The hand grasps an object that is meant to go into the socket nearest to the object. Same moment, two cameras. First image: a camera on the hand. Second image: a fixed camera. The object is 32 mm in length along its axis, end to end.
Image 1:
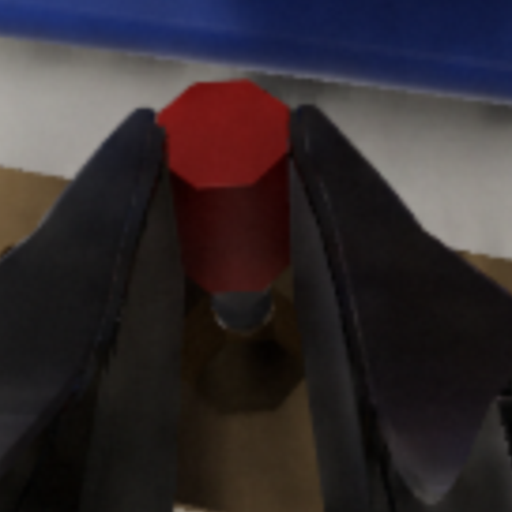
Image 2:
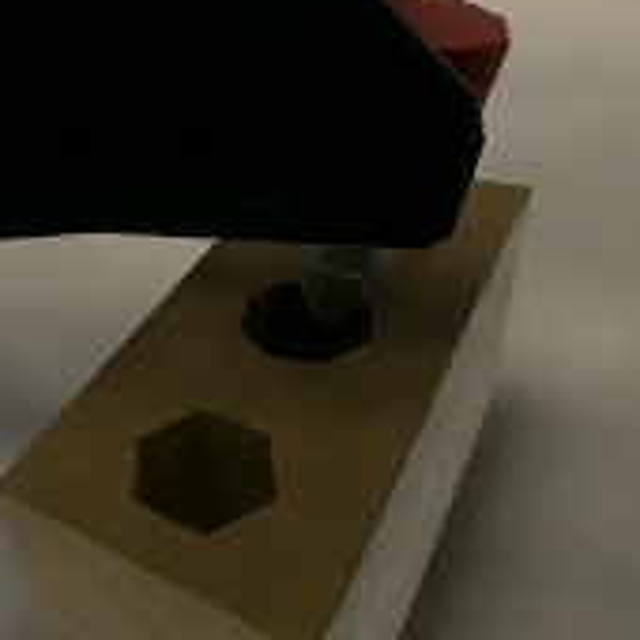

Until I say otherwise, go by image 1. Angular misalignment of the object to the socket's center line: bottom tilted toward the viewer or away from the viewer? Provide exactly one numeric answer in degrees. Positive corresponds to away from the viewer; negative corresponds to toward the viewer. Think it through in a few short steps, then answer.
If it were straight, the object would be seen about 18° from end-on
It's seen about 32° from end-on
Its top leans 32 - 18 = 14° away from the viewer, so its bottom points toward the viewer
Answer: -14
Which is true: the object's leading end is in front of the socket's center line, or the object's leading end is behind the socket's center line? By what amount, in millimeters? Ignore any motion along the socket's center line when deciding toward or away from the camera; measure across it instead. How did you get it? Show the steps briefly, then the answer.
Image 1: bottom at x=245, y=326, socket at x=244, y=346
Image 2: bottom at x=322, y=316, socket at x=305, y=319
Let g be the gap along the axis, d the offset away from image 1's camera, and s the offset to the right in image 1
s ≈ 0.4 mm
In image 1 it looks 1.9 mm out along the axis: 0.31 g + 0.95 d = 1.9
In image 2 it looks 0.3 mm out along the axis: 0.77 g - 0.01 d - 0.63 s = 0.3
Solving: g = 0.7 mm, d = 1.8 mm
Answer: behind, 1.8 mm
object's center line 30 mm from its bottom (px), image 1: x=223, y=141
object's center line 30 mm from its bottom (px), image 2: x=418, y=35
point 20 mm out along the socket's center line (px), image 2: x=302, y=149
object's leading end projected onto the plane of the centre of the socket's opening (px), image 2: x=322, y=322
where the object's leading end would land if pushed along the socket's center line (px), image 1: x=246, y=328
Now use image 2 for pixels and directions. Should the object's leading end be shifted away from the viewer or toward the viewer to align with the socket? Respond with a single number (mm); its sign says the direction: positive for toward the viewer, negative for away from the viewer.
-0.4
